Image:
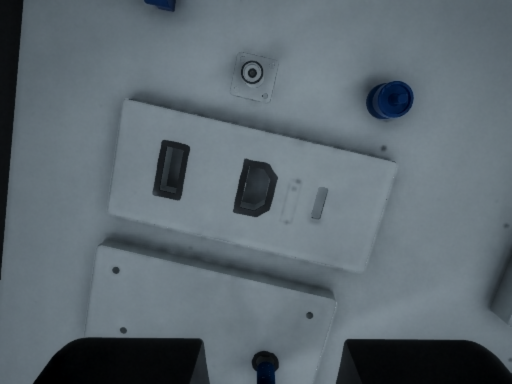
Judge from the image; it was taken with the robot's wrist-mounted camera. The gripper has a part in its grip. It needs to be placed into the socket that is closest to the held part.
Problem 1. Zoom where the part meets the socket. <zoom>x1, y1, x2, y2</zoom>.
<zoom>220, 284, 320, 384</zoom>
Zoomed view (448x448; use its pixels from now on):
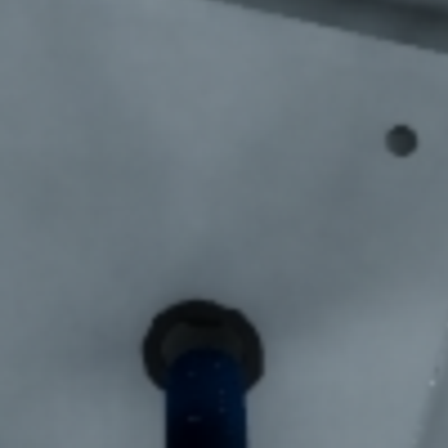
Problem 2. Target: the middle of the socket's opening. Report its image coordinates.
(202, 354)
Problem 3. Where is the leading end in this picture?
(204, 378)
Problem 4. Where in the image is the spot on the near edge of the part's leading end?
(205, 342)
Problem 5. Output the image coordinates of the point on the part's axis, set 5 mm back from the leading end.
(204, 412)
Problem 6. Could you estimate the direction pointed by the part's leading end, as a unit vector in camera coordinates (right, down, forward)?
[0.02, -0.18, 0.98]
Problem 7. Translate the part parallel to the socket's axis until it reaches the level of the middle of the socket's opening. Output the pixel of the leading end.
(204, 370)
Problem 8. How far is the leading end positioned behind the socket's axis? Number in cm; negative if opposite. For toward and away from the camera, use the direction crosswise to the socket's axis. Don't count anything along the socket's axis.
0.20
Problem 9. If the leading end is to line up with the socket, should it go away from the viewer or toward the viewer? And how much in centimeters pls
0.20 cm toward
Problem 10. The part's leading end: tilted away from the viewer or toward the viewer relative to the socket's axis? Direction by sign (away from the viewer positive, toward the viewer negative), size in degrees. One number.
1.1
